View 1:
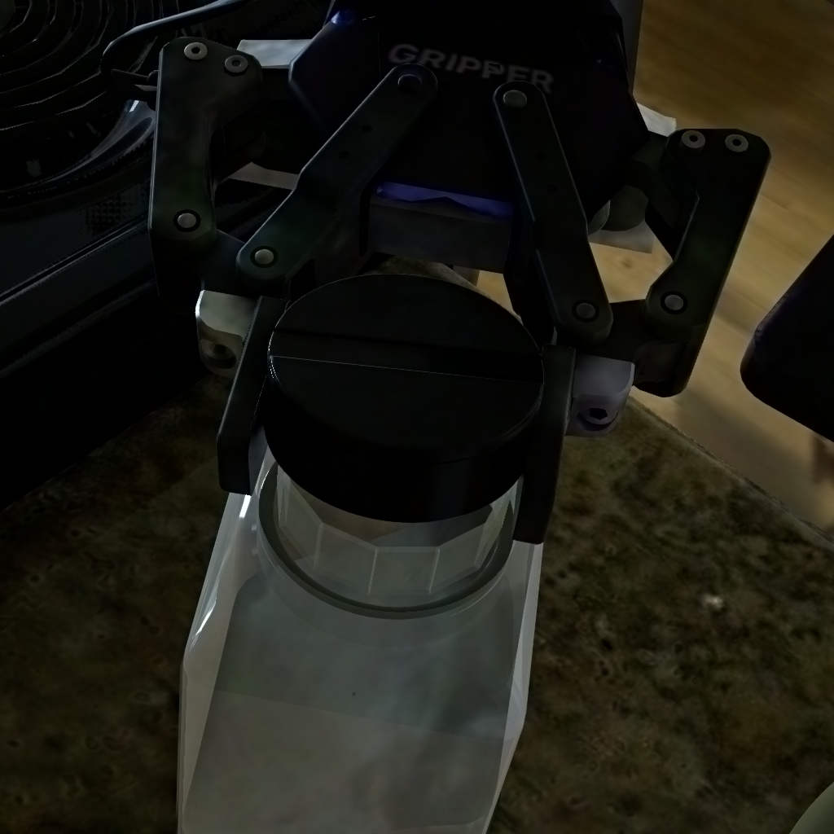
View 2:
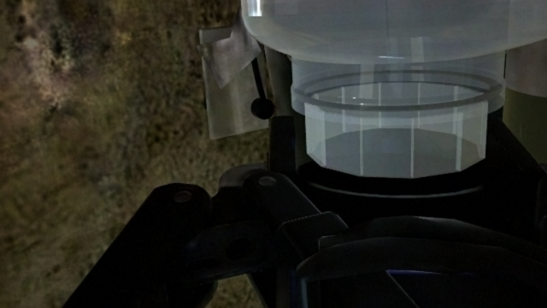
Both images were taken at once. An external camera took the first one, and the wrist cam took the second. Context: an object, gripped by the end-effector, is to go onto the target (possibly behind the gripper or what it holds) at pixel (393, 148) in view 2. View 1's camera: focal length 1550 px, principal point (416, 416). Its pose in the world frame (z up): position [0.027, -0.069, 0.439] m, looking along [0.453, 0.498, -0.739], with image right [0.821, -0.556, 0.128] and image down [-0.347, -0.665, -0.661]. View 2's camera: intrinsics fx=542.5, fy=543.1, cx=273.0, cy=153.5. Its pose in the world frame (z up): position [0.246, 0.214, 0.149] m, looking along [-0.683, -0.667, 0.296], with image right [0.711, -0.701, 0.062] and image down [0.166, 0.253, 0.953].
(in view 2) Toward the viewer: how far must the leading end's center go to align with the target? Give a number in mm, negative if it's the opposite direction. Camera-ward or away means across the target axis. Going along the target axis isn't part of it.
-4

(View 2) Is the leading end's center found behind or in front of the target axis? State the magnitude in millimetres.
4 mm in front

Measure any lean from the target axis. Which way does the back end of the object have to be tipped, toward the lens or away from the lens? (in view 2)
Away from the lens

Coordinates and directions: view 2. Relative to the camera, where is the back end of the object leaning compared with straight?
Toward the camera

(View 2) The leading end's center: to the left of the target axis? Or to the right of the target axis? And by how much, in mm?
1 mm left

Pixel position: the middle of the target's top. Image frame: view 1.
(397, 459)

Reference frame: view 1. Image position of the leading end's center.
(397, 427)

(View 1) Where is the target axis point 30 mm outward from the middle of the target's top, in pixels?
(416, 359)

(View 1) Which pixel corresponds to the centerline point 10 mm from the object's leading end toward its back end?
(403, 391)

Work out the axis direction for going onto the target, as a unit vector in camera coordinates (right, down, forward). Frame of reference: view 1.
[-0.13, 0.66, 0.74]

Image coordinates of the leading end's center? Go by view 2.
(391, 171)

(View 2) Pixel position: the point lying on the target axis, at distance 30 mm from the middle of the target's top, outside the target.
(393, 244)

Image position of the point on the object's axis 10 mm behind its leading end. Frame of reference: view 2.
(391, 205)

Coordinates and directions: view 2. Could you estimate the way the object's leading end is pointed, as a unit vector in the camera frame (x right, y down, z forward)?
[-0.02, -0.98, -0.19]

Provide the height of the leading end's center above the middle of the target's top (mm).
5

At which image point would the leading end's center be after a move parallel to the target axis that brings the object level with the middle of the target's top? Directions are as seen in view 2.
(391, 153)

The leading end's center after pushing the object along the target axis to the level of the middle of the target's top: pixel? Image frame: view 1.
(394, 444)

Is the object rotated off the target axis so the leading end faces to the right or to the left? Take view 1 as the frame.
right

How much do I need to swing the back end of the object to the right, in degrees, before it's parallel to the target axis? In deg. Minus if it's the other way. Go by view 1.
2

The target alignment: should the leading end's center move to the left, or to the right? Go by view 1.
right

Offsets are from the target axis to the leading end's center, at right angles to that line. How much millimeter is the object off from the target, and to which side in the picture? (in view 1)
1 mm to the left
